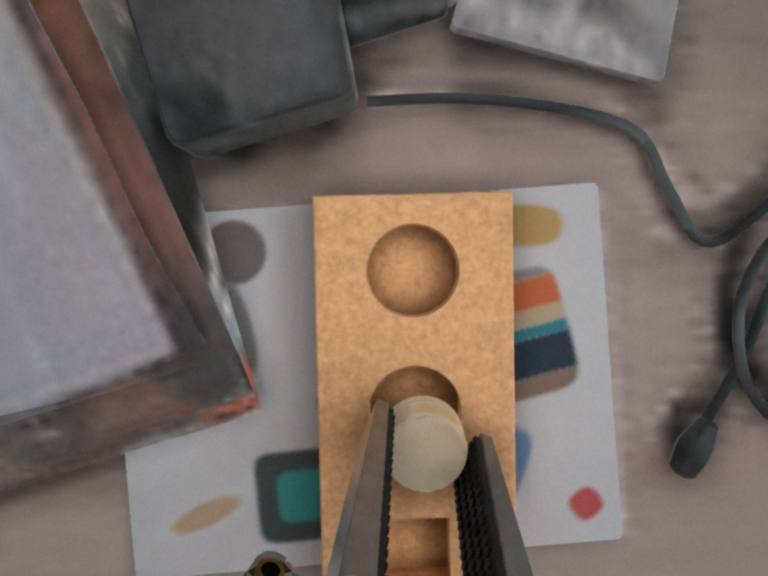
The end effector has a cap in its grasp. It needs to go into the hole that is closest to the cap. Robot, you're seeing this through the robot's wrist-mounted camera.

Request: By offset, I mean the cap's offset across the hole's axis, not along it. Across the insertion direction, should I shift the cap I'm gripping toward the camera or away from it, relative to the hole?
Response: I should shift it toward the camera.
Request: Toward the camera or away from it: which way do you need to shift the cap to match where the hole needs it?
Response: Toward
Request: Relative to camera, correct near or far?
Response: Near
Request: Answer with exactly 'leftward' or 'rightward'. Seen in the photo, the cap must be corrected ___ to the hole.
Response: leftward
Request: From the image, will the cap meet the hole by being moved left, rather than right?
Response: Yes
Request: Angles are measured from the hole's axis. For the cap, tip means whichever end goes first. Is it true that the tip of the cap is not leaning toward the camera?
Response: No
